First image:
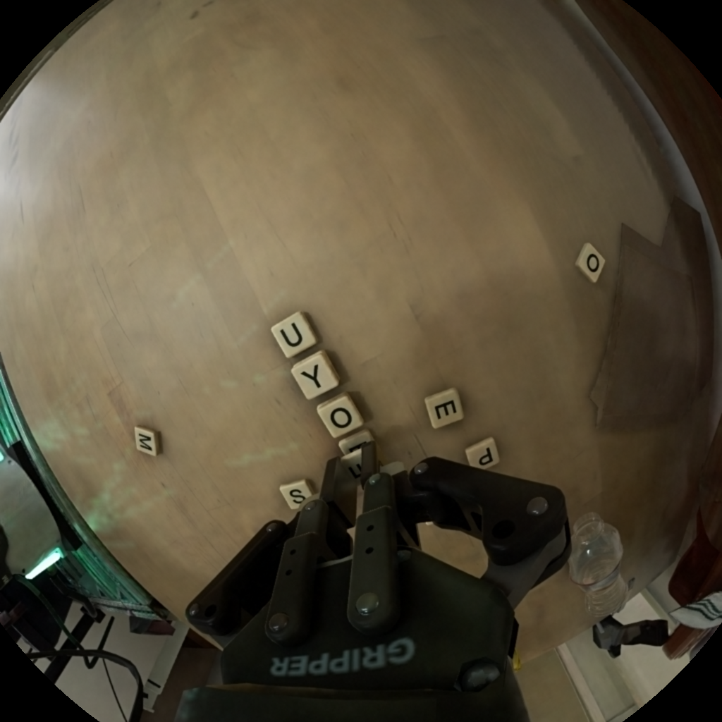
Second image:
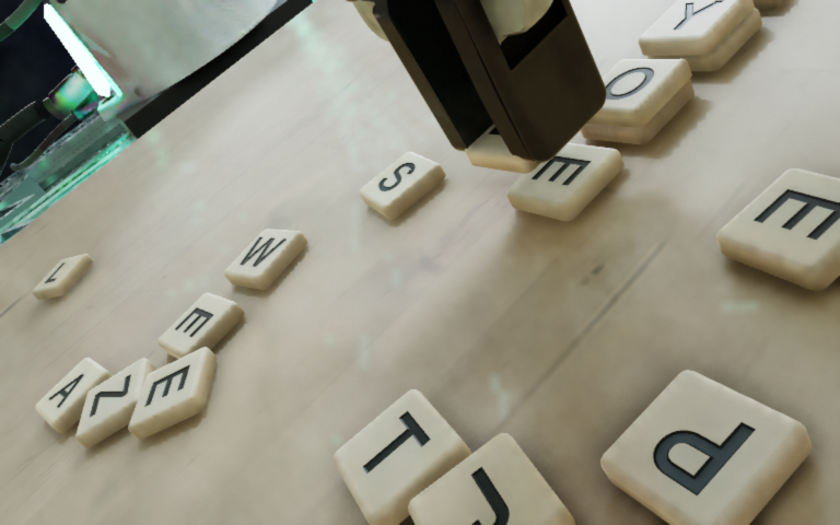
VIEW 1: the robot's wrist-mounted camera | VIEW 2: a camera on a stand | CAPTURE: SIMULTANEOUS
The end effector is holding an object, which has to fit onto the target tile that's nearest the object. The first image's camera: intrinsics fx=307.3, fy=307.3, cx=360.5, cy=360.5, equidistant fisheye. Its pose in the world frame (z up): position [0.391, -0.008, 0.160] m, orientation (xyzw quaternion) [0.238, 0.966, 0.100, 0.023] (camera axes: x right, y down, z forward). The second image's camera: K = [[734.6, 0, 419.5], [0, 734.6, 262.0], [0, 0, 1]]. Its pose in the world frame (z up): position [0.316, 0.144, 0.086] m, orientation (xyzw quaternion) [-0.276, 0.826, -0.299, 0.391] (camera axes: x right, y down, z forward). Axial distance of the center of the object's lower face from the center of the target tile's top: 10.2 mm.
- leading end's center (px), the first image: (361, 464)
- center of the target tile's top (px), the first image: (360, 451)
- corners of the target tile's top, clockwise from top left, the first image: (337, 444), (367, 430), (382, 457), (353, 470)
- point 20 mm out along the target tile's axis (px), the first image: (360, 469)
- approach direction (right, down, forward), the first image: [0.00, -0.20, 0.98]
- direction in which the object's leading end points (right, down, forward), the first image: [0.01, -0.20, 0.98]
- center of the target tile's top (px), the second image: (559, 170)
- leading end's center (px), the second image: (527, 141)
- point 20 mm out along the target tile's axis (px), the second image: (520, 92)
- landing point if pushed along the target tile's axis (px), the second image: (547, 179)
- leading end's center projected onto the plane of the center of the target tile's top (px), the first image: (361, 455)
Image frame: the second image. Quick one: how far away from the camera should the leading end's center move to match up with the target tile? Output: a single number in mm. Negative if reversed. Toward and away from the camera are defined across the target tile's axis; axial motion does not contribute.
+1.0
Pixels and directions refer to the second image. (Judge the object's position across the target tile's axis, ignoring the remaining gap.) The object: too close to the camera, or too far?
Too close
